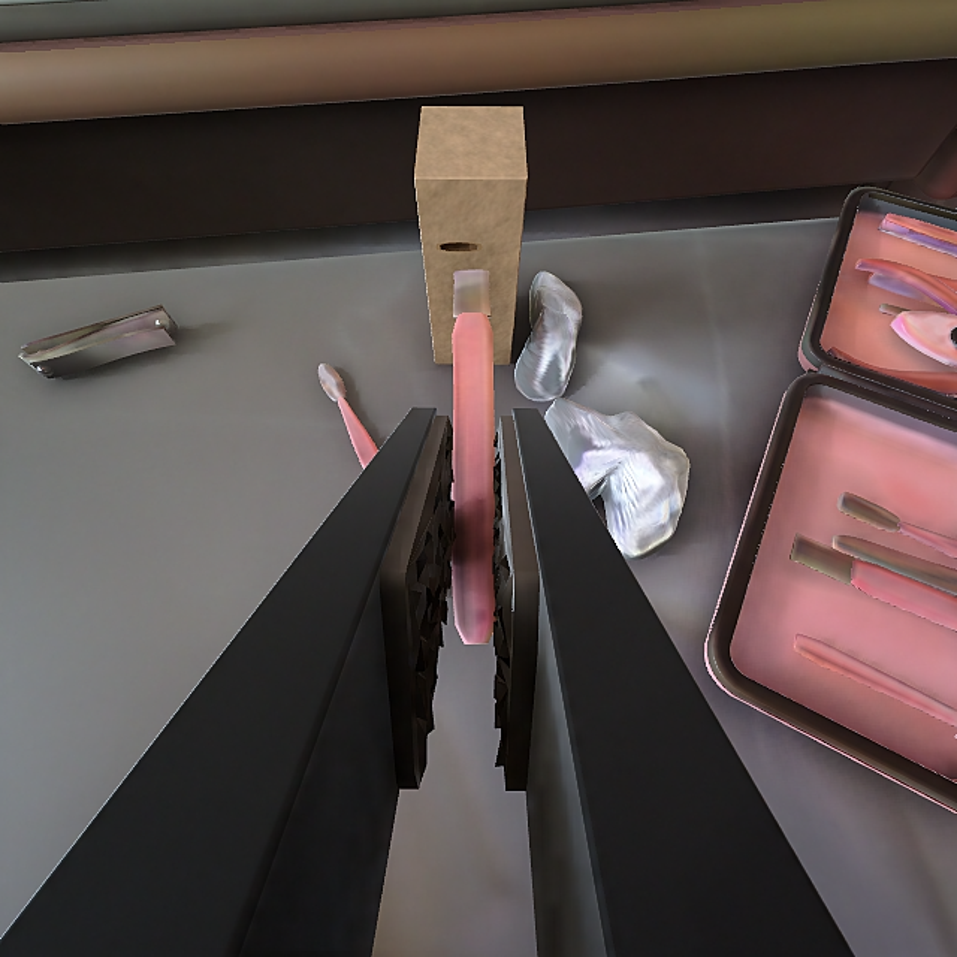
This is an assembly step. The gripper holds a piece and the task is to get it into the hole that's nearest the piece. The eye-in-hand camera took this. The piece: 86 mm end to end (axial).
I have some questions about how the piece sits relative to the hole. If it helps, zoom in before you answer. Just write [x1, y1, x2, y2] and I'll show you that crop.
[380, 200, 550, 370]
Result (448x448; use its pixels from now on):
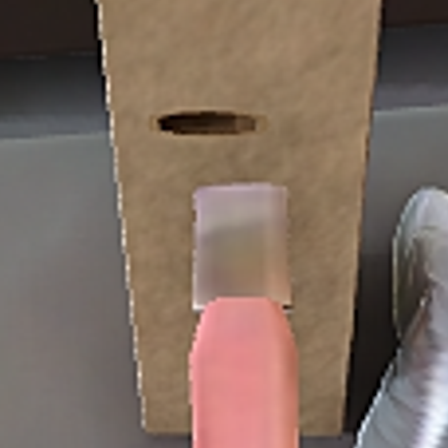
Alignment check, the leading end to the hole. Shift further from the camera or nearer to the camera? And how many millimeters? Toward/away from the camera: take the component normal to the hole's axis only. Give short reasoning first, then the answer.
Leading end at (241, 191), hole at (208, 123)
Gap along the axis ≈ 11.4 mm
Pushed straight in, it lands at (242, 108)
Its miss has a component of 17.1 px nearer to the camera
Scale that way ≈ 9.21 px/mm
Offset = 17.1 / 9.21 = 1.9 mm
Answer: Further, 1.9 mm
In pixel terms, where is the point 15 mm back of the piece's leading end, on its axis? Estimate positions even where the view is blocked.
(242, 311)
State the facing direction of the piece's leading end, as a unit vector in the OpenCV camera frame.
[-0.02, -0.89, 0.46]
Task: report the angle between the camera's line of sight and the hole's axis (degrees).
37°
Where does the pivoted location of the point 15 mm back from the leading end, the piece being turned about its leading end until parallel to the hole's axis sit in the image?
(239, 311)
